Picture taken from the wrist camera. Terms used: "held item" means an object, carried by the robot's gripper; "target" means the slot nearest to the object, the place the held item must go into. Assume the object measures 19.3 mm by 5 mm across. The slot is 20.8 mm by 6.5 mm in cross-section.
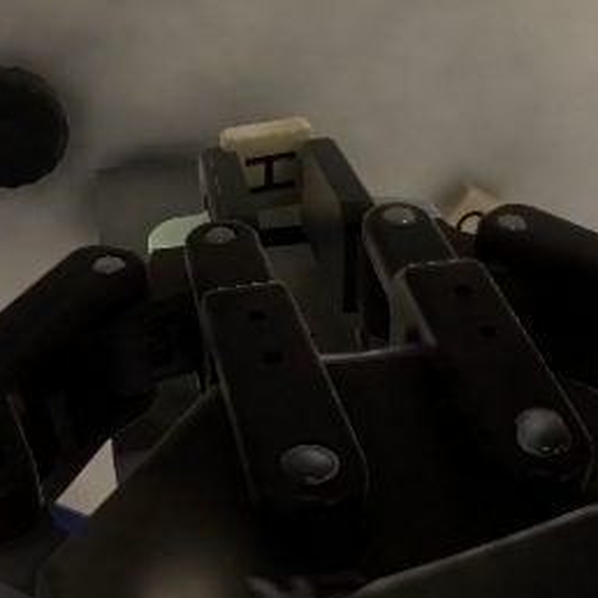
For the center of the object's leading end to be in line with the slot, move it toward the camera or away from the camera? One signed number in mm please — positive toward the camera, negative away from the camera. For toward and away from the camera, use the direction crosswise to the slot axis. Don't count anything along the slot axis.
-1.7
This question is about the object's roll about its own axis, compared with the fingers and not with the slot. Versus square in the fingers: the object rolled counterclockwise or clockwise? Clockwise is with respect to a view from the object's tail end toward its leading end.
counterclockwise
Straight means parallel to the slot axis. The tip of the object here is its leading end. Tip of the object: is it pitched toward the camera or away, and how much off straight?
Toward, 3°
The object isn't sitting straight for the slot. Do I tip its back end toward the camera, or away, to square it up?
Toward
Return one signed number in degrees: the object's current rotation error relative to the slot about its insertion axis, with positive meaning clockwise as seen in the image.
-9
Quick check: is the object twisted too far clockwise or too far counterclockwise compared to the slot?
counterclockwise
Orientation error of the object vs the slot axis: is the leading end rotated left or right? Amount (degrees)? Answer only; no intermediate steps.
right, 1 degree
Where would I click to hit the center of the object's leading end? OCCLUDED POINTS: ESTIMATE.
[266, 205]
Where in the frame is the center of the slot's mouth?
[267, 237]
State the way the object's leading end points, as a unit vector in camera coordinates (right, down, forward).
[0.03, 0.87, 0.49]
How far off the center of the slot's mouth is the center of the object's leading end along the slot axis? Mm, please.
10.1 mm
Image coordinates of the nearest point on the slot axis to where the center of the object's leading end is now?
[269, 201]
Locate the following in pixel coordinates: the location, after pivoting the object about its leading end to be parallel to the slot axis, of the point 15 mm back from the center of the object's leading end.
[268, 147]
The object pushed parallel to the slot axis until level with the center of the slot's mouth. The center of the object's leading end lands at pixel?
[264, 242]
